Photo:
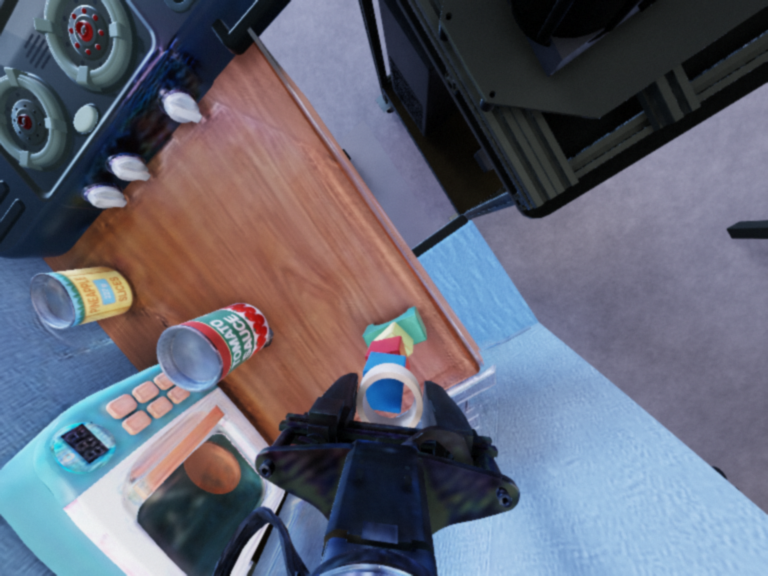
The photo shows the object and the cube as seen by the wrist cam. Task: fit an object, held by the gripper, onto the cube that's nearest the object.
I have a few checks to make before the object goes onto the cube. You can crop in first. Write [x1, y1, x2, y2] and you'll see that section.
[310, 320, 440, 450]
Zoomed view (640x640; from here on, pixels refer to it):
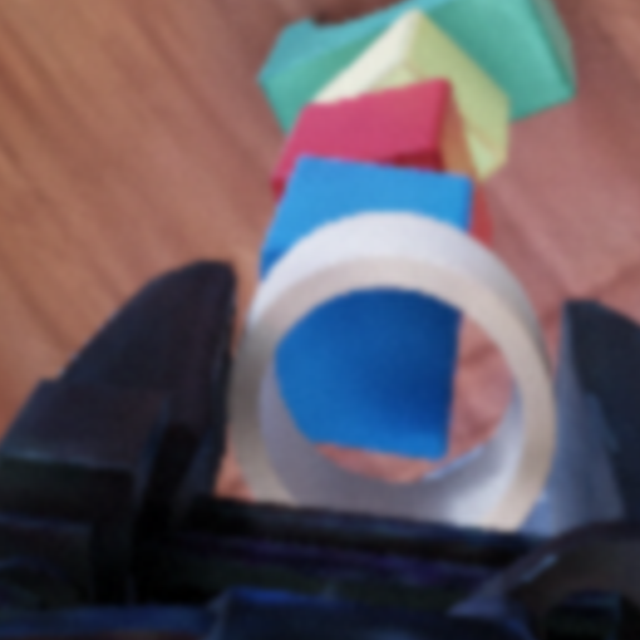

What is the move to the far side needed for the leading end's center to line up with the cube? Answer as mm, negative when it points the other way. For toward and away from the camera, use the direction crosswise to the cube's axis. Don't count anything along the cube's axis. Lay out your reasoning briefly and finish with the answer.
Leading end at [394, 361], cube at [353, 358]
Gap along the axis ≈ 6.7 mm
Pushed straight on, it lands at [399, 331]
Its miss has a component of 36.5 px to the near side
Scale that way ≈ 6.31 px/mm
Offset = 36.5 / 6.31 = 5.8 mm
So: 5.8

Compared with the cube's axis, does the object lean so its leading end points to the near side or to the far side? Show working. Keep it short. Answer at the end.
If it were straight, the object would be seen about 35° from end-on
It's seen about 26° from end-on
Its rear end leans 35 - 26 = 9° to the near side, so its leading end points to the far side
So: far side
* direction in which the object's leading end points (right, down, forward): [0.05, -0.04, 1.00]
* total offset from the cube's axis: 8.0 mm
